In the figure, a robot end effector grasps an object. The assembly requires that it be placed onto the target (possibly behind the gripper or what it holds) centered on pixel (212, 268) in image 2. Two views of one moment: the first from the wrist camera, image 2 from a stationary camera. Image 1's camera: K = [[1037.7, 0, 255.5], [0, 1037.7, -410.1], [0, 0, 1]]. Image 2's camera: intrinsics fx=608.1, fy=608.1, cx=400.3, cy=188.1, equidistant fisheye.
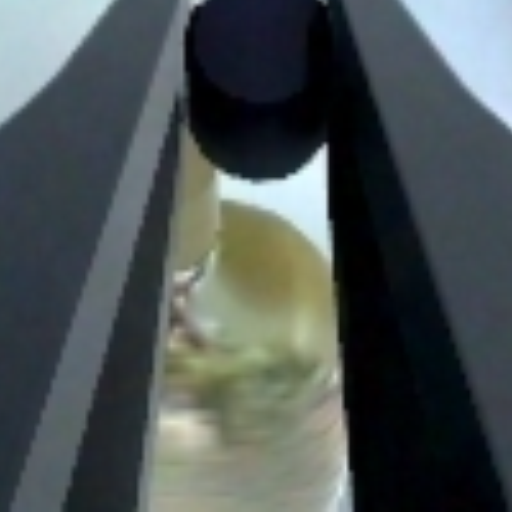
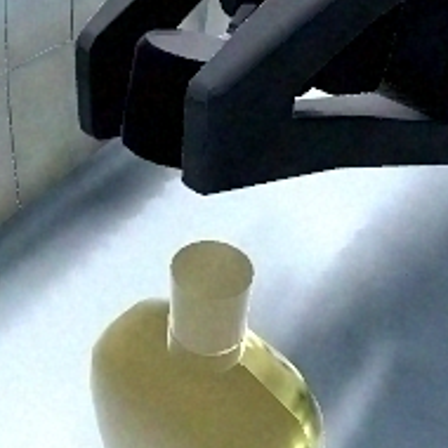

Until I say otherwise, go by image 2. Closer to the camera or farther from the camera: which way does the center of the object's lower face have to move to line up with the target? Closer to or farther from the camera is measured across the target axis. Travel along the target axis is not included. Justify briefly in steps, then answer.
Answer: Image 2: lower end at (175, 145), target at (212, 268)
Image 1: lower end at (259, 108), target at (168, 158)
Let g be the gap along the axis, d the offset away from image 2's camera, and s the offset to the right in image 2
s ≈ -6.3 mm
In image 2 it looks 15.4 mm out along the axis: 0.71 g + 0.7 d + 0.04 s = 15.4
In image 1 it looks 3.8 mm out along the axis: 0.58 g - 0.72 d - 0.37 s = 3.8
Solving: g = 13.4 mm, d = 8.8 mm
Answer: Closer
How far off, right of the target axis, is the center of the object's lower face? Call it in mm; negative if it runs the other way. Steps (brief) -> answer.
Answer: Lower end at (175, 145), target at (212, 268)
Gap along the axis ≈ 13.4 mm
Pushed straight on, it lands at (170, 223)
Its miss has a component of 44.4 px left
Scale that way ≈ 7.05 px/mm
Offset = 44.4 / 7.05 = 6.3 mm
Answer: -6.3
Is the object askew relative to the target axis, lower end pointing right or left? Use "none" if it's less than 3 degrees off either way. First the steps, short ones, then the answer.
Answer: Lower end at (175, 145)
10 mm back along its center line: (190, 74)
If it were straight, that would be at (181, 78)
The difference has a component of 8.2 px right
At about 7.88 px/mm, that's 8.2 / 7.88 = 1.0 mm
Its top leans asin(1.0 / 10) = 6° that way, so its lower end points left
Answer: Left
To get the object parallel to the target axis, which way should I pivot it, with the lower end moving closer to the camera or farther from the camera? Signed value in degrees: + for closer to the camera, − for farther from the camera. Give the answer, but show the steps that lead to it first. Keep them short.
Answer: If it were straight, the object would be seen about 57° from end-on
It's seen about 65° from end-on
Its top leans 65 - 57 = 8° farther from the camera, so its lower end points closer to the camera
Answer: -8
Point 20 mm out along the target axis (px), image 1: (164, 32)
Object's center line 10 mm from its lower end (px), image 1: (260, 57)
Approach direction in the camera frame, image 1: [-0.02, 0.90, 0.44]
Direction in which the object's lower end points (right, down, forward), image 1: [-0.01, 0.80, 0.60]
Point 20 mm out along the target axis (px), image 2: (226, 144)
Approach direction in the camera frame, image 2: [-0.27, 0.79, 0.55]
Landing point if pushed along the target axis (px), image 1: (257, 191)
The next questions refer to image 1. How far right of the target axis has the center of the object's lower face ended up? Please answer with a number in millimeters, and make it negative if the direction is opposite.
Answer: 9.9
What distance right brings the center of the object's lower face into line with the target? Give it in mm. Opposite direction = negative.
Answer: -9.9
